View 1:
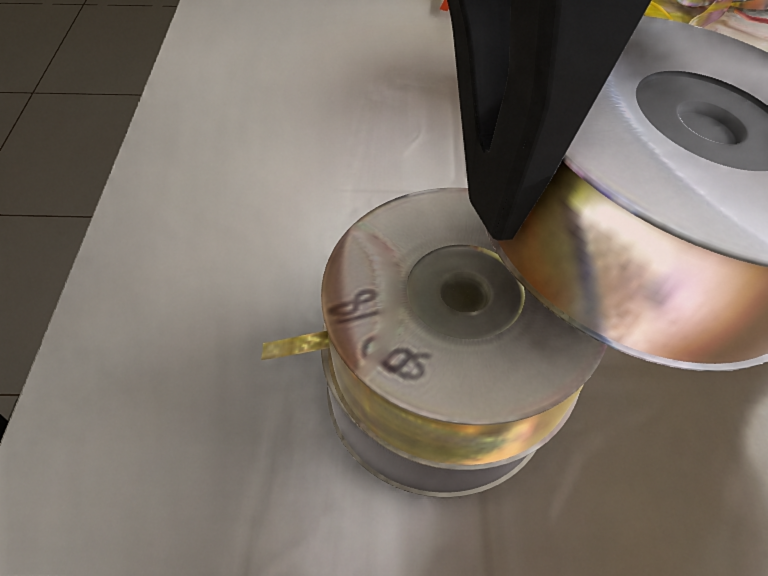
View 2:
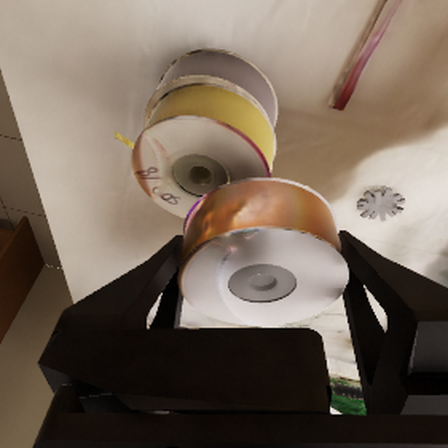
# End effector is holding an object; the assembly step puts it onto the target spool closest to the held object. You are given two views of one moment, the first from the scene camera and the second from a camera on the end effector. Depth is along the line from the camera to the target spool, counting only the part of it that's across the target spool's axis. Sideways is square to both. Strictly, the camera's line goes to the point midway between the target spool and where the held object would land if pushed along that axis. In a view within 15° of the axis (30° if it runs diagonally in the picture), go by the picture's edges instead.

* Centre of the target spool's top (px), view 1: [465, 289]
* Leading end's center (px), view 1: [642, 226]
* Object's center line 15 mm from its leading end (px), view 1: [680, 169]
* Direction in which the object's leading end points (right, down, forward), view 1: [-0.16, 0.63, 0.76]
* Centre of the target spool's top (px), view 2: [200, 176]
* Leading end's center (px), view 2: [259, 235]
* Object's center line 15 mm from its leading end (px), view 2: [260, 261]
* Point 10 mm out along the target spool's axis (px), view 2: [196, 191]
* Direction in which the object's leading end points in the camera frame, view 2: [0.01, -0.74, 0.67]
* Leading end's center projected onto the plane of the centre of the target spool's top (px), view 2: [265, 195]
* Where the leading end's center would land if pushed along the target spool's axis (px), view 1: [605, 299]
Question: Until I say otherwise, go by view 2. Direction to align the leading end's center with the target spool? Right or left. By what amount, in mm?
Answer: 33.0 mm left
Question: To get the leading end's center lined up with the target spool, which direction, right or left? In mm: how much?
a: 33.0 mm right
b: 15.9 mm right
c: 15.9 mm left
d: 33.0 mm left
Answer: d
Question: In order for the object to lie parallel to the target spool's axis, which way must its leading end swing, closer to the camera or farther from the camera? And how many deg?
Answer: 3° closer
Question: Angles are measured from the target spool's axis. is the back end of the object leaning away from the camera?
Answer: no
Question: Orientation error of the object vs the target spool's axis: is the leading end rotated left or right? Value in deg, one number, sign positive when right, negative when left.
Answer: -9
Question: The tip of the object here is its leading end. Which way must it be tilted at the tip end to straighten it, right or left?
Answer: right
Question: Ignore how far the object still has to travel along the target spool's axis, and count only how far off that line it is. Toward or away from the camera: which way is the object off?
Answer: Away from the camera
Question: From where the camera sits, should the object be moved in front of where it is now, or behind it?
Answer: in front
